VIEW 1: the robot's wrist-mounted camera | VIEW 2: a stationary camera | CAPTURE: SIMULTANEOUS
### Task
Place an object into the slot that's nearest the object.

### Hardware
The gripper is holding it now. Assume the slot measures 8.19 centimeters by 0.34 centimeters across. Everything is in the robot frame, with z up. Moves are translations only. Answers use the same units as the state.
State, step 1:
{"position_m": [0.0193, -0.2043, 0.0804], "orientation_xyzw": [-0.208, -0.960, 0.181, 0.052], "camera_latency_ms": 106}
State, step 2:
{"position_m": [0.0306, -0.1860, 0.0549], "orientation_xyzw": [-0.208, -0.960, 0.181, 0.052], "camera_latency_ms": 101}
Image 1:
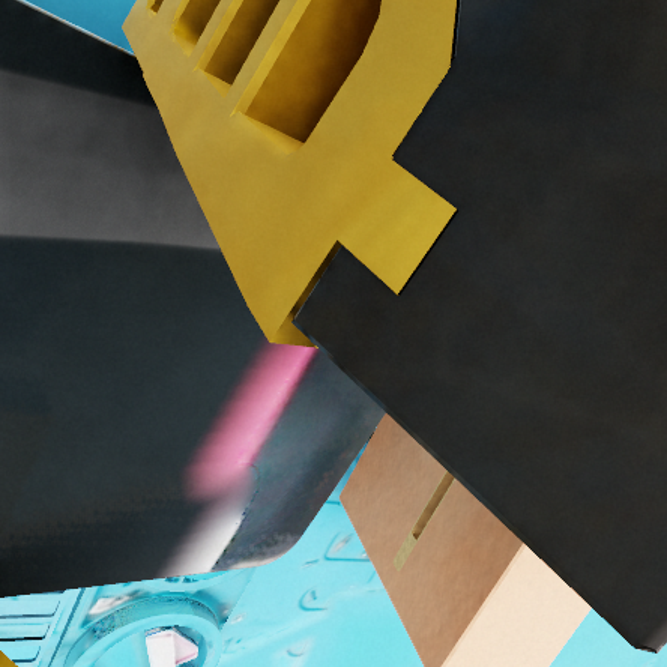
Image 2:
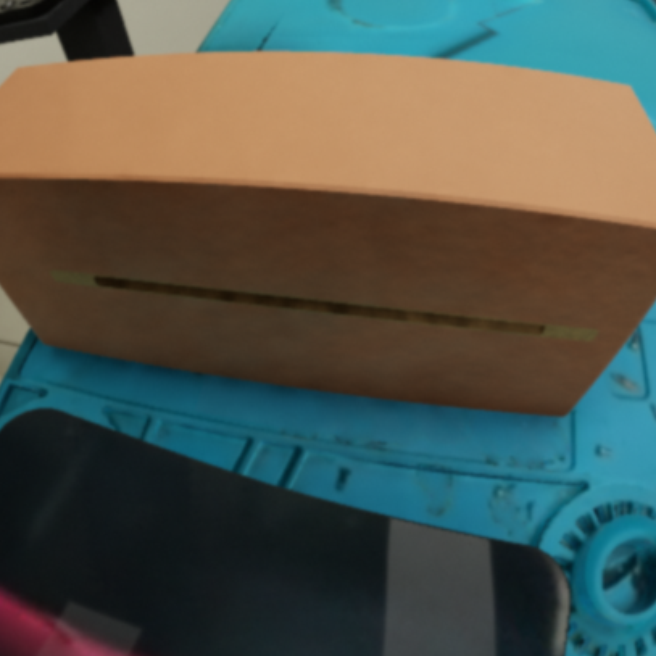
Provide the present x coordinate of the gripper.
0.0306 m
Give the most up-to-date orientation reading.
[-0.208, -0.960, 0.181, 0.052]
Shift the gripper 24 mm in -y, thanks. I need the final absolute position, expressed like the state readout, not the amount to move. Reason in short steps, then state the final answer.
Now at [0.0306, -0.1860, 0.0549]
Move by [0.0000, -0.0240, 0.0000]
x: 0.0306 + 0.0000 = 0.0306
y: -0.1860 - 0.0240 = -0.2100
z: 0.0549 + 0.0000 = 0.0549
Answer: [0.0306, -0.2100, 0.0549]
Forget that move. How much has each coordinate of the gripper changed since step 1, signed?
[0.0113, 0.0183, -0.0255]
